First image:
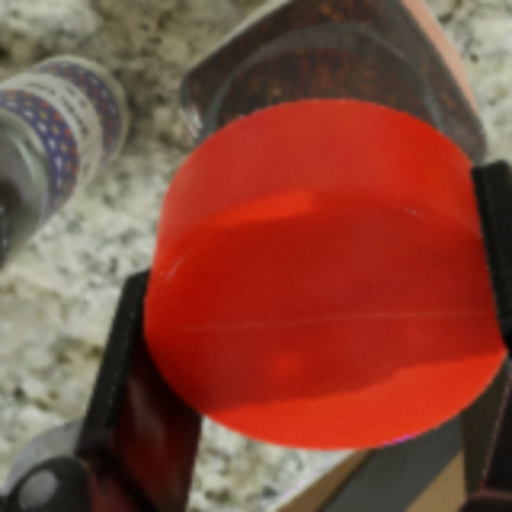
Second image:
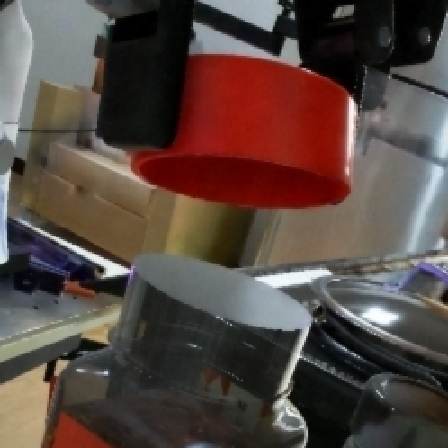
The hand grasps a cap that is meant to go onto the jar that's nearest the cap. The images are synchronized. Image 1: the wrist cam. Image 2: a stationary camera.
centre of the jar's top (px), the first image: [318, 174]
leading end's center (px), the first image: [326, 230]
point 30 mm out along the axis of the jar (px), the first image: [302, 231]
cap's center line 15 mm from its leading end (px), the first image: [327, 299]
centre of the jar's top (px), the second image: [225, 289]
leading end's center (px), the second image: [241, 186]
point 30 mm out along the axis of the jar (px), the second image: [259, 178]
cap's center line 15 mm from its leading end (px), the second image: [247, 125]
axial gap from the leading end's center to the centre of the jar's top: 26.7 mm
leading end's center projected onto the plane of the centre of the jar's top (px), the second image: [211, 284]
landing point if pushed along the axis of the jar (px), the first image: [337, 180]
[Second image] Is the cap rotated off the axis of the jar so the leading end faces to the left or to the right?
right
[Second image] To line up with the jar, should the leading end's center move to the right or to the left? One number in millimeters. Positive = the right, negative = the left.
3.8
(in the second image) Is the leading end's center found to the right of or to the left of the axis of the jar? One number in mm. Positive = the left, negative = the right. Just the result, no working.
3.8
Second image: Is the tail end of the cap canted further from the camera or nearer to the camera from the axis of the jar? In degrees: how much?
19.5° further
